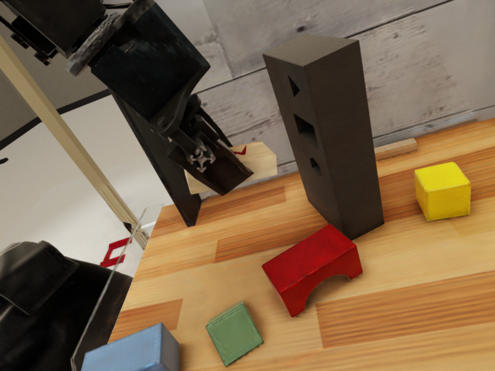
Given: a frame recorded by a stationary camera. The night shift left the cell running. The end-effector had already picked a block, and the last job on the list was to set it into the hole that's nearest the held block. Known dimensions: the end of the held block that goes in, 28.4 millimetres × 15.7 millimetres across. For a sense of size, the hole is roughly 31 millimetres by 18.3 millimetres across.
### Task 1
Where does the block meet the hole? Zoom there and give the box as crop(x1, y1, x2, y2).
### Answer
crop(150, 30, 360, 240)
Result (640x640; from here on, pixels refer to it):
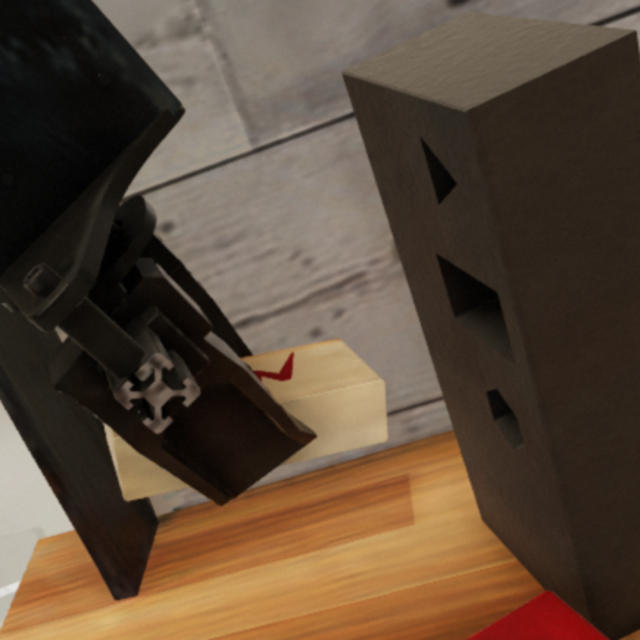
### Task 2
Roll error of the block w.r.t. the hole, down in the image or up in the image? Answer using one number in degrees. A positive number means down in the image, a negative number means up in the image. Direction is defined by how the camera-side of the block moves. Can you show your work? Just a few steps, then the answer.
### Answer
Across its leading end, its midline runs from x=363, y=356 to x=366, y=416
Matched to the hole, that would run from x=363, y=357 to x=365, y=416
So it's rolled about 1° up in the image
Answer: -1
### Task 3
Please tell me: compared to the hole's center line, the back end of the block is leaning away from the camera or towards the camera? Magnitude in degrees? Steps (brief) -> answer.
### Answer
If it were straight, the block would be seen about 80° from end-on
It's seen about 72° from end-on
Its back end leans 80 - 72 = 8° towards the camera, so its leading end points away from the camera
Answer: 8° towards
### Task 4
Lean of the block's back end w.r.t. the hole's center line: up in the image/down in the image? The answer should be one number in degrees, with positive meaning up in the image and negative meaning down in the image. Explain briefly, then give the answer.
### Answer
Leading end at x=364, y=387
50 mm back along its center line: x=154, y=429
If it were straight, that would be at x=172, y=482
The difference has a component of 54.8 px up in the image
At about 4.43 px/mm, that's 54.8 / 4.43 = 12.4 mm
Its back end leans asin(12.4 / 50) = 14° that way, so its leading end points down in the image
Answer: +14
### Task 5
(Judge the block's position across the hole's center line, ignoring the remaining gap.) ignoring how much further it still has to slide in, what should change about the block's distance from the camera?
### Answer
make it closer
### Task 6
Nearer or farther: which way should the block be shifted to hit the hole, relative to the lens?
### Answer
Nearer
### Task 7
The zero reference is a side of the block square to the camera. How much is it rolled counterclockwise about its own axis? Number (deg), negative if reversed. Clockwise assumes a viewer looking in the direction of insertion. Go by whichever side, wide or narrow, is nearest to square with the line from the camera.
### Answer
-26
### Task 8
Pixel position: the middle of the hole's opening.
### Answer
x=474, y=307
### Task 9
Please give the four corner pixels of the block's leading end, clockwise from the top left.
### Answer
x=343, y=336, x=386, y=379, x=388, y=441, x=346, y=394
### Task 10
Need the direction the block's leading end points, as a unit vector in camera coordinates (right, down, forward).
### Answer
[0.95, -0.21, 0.22]
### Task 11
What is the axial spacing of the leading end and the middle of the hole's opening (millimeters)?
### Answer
29.4
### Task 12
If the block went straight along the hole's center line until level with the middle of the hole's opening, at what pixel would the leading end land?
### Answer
x=475, y=333
